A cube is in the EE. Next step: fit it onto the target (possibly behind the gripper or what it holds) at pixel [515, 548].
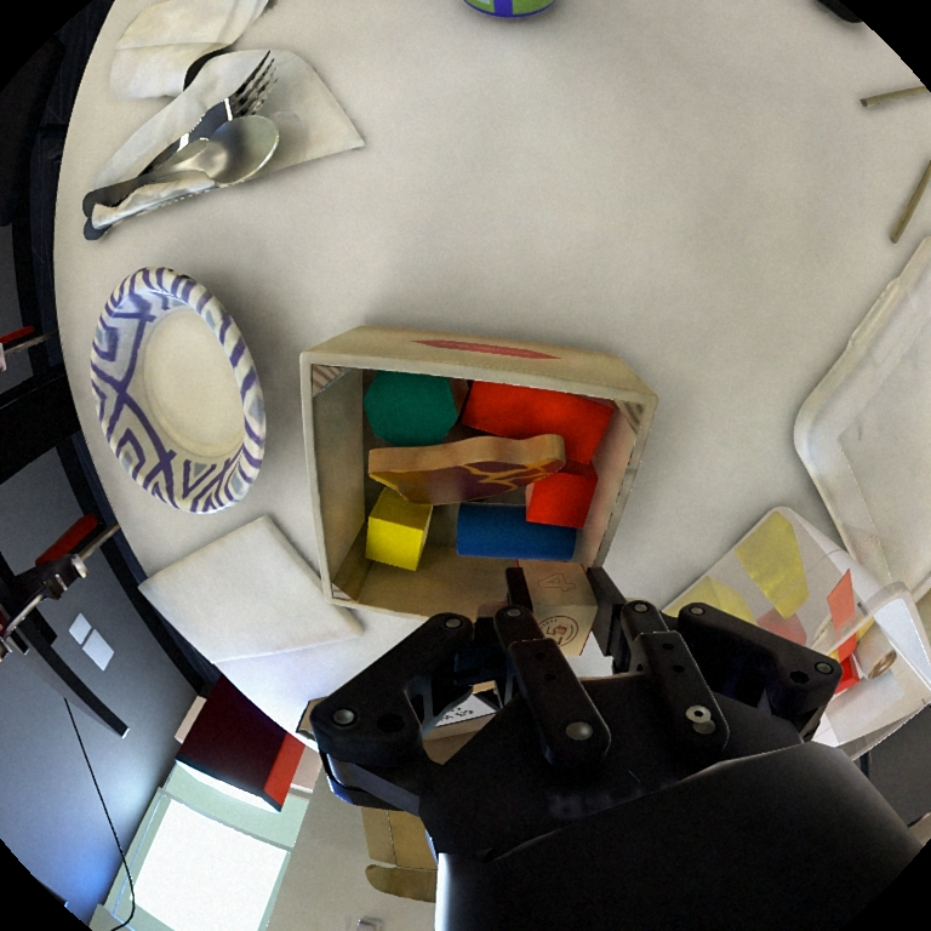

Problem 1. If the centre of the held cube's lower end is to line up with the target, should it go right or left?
Left
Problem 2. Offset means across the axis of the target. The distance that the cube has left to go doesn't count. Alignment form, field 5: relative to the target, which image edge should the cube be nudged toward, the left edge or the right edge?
Left edge
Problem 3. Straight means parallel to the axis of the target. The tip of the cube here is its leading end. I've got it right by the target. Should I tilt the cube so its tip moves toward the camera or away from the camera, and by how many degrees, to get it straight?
Tip toward the camera, 6°
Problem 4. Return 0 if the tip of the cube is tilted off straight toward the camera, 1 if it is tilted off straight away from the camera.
1
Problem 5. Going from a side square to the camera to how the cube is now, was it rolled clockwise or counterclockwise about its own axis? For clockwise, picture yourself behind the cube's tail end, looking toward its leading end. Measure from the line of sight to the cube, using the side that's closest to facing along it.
Clockwise
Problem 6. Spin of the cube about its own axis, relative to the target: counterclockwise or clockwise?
Clockwise
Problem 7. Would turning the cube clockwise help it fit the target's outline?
No.
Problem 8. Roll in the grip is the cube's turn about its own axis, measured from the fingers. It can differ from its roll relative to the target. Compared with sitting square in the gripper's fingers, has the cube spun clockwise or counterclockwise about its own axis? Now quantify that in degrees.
Clockwise, 7°
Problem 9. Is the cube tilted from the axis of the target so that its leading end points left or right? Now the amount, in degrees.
Left, 7°
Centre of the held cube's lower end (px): (542, 586)
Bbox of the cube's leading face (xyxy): [505, 558, 581, 611]
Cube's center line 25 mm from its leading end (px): (552, 624)
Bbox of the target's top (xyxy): [455, 536, 576, 559]
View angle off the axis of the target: 39°
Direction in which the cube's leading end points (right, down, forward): [0.00, -0.36, 0.93]
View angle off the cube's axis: 40°
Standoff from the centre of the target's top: 30.6 mm
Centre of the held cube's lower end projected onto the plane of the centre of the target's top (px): (540, 544)
